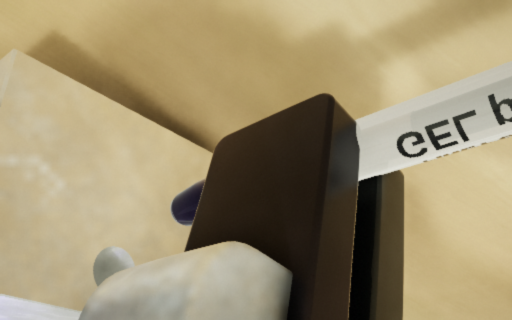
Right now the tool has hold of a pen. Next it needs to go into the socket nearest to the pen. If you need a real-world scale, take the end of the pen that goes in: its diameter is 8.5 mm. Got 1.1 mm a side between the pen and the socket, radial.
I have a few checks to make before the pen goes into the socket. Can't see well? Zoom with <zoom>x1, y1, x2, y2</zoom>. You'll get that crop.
<zoom>0, 80, 240, 320</zoom>
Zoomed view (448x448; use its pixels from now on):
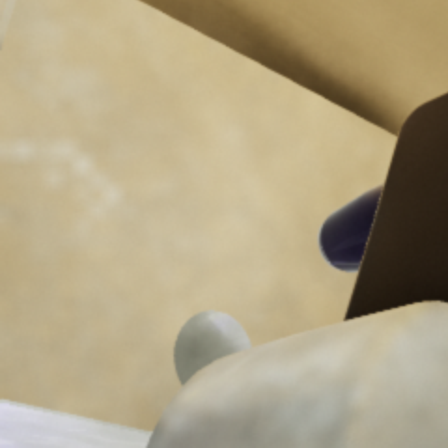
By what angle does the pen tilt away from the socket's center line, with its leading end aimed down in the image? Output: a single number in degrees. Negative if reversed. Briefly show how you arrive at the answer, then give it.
Leading end at (333, 245)
10 mm back along its center line: (408, 220)
If it were straight, that would be at (407, 219)
The difference has a component of 0.9 px down in the image
At about 11.2 px/mm, that's 0.9 / 11.2 = 0.1 mm
Its back end leans asin(0.1 / 10) = 1° that way, so its leading end points up in the image
Answer: -1
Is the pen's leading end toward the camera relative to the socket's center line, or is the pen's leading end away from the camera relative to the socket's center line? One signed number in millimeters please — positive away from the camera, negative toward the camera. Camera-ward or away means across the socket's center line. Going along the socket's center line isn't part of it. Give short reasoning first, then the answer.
Leading end at (333, 245), socket at (214, 357)
Gap along the axis ≈ 27.3 mm
Pushed straight in, it lands at (170, 302)
Its miss has a component of 27.4 px toward the camera
Scale that way ≈ 7.62 px/mm
Offset = 27.4 / 7.62 = 3.6 mm
Answer: -3.6
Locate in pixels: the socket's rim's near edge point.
(175, 370)
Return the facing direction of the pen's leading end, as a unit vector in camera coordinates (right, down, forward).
[-0.76, 0.28, 0.59]
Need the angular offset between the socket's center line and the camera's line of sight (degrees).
36
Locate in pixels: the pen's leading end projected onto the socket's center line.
(381, 310)
